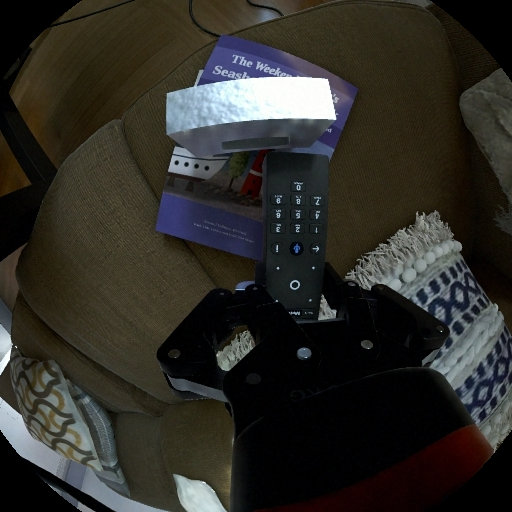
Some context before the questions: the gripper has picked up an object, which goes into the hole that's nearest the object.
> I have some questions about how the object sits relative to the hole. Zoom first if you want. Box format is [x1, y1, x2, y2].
[160, 90, 410, 340]
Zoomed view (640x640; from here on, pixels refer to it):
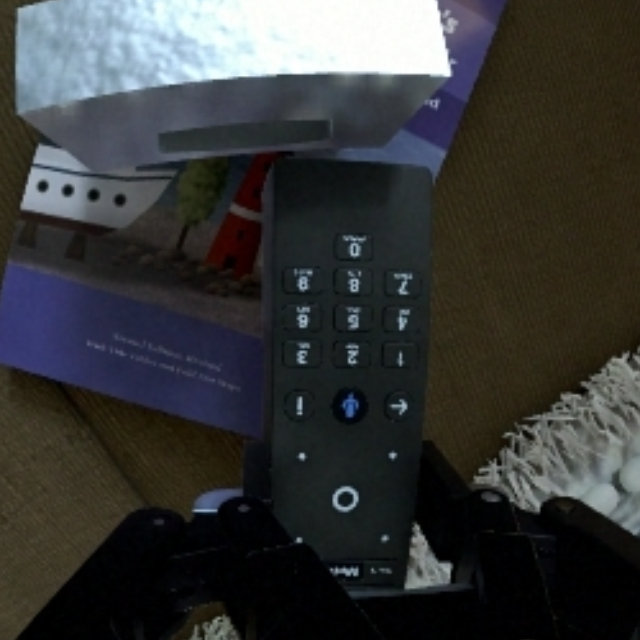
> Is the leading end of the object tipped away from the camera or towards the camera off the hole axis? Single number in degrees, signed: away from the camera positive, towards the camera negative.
-1
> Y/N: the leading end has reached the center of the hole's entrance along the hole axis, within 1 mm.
no
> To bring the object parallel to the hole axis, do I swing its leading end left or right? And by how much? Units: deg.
left, 5°
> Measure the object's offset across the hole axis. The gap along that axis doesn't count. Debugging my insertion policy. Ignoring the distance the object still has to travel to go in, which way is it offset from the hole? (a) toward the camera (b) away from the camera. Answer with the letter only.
b
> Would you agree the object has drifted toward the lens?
No
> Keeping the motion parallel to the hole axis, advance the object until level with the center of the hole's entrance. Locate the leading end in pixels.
(344,136)
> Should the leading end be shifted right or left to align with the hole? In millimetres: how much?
left, 27.2 mm
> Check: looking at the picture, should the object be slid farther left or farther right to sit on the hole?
Farther left
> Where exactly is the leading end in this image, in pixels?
(347,165)
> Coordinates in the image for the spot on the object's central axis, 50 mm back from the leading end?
(346,339)
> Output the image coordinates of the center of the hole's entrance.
(245,136)
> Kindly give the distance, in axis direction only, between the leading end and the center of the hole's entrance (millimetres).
8.9 mm
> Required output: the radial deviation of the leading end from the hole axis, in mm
28.4 mm
